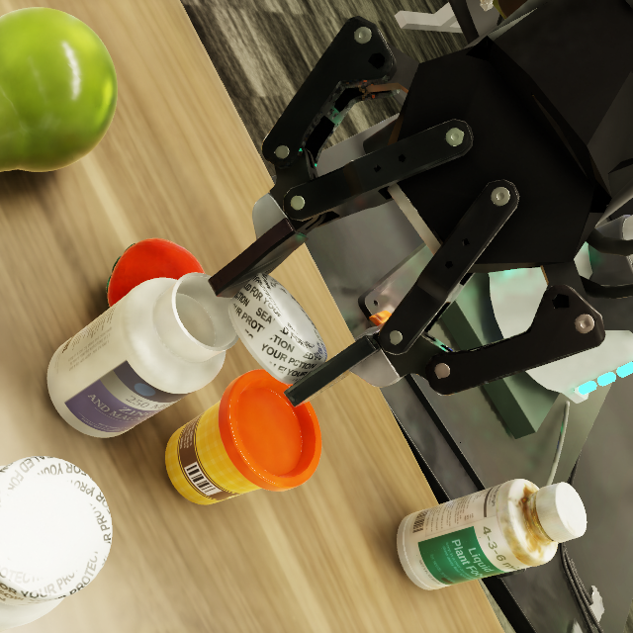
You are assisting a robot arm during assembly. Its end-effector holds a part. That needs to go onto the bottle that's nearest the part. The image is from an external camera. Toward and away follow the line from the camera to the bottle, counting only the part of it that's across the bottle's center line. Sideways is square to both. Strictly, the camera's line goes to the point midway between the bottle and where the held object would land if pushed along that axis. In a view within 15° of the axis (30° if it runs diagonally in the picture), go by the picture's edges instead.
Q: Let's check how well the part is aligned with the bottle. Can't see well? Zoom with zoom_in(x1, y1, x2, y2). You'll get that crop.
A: zoom_in(110, 200, 390, 480)
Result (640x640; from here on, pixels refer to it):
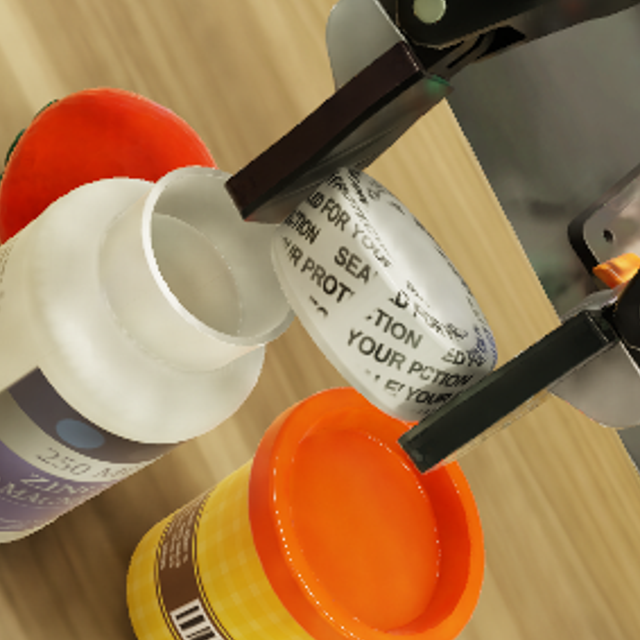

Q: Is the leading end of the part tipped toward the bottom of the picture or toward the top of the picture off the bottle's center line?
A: Down

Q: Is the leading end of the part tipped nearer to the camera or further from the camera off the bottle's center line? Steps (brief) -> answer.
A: If it were straight, the part would be seen about 47° from end-on
It's seen about 74° from end-on
Its rear end leans 74 - 47 = 27° further from the camera, so its leading end points nearer to the camera
Answer: Nearer

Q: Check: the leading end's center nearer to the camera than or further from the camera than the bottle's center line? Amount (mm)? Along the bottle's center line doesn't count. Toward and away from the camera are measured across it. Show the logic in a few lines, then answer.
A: Leading end at (345, 329), bottle at (224, 254)
Gap along the axis ≈ 8.8 mm
Pushed straight on, it lands at (311, 350)
Its miss has a component of 21.5 px further from the camera
Scale that way ≈ 4.36 px/mm
Offset = 21.5 / 4.36 = 4.9 mm
Answer: 4.9 mm further

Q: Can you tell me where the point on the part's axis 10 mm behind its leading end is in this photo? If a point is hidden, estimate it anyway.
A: (393, 292)

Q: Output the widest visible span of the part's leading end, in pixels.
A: 239

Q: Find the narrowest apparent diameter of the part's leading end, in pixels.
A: 68

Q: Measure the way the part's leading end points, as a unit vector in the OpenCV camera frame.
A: [-0.77, 0.60, 0.21]

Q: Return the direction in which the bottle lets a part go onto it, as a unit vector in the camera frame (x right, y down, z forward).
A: [-0.67, 0.40, 0.62]

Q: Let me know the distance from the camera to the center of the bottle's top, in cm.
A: 30.5 cm

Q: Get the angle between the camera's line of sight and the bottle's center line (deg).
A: 45

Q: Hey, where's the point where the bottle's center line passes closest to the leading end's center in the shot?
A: (257, 232)

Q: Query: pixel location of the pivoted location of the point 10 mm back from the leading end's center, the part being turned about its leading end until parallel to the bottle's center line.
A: (385, 306)
